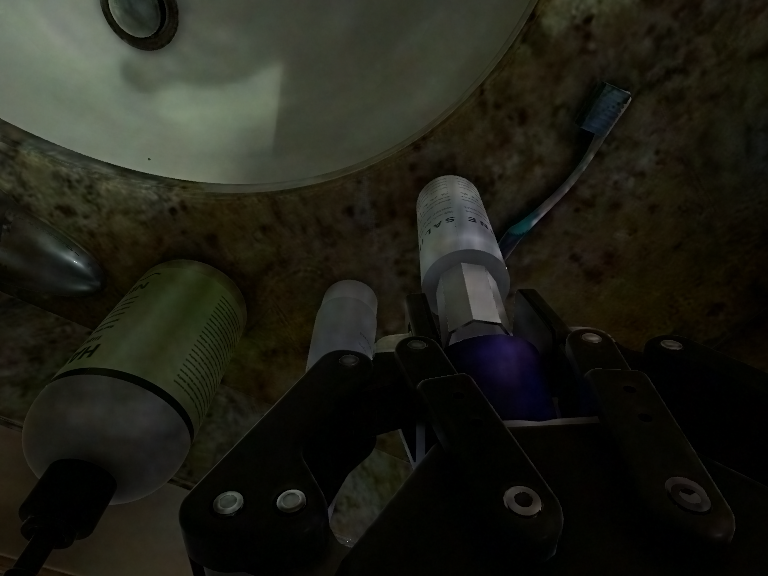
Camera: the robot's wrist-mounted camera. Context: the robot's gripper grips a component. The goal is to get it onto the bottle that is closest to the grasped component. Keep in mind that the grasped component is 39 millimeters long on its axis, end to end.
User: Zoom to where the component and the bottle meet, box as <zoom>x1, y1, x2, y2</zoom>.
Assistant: <zoom>400, 290, 560, 450</zoom>
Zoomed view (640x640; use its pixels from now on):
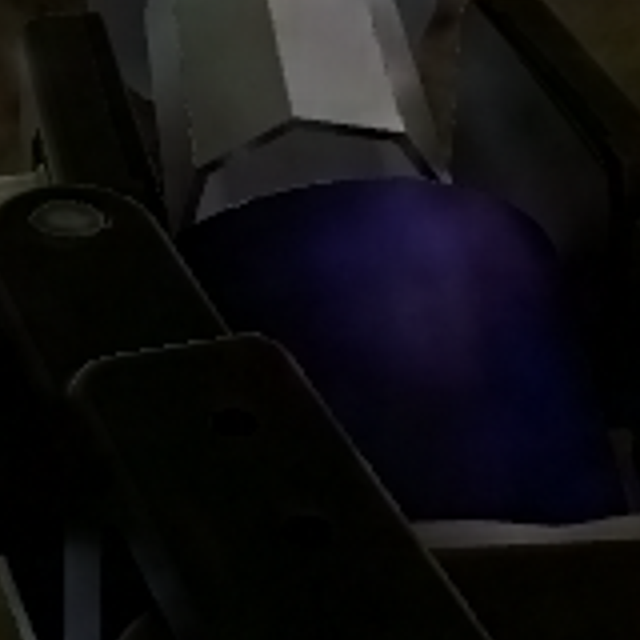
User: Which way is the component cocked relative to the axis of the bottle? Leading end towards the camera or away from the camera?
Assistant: Towards
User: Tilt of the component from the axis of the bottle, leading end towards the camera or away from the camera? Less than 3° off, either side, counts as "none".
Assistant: Towards
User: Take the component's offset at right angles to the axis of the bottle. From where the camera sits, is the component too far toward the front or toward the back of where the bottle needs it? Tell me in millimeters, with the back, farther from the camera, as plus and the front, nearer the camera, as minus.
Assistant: +2.2 mm
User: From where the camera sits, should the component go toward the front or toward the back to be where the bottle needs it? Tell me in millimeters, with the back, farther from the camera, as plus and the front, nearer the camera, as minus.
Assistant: -2.2 mm
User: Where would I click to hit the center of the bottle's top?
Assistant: [314, 228]
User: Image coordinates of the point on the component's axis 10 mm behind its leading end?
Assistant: [358, 412]
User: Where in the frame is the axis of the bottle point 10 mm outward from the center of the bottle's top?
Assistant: [332, 311]
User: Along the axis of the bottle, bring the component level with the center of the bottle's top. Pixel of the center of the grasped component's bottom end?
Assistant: [323, 247]
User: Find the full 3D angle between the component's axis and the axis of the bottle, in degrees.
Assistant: 15
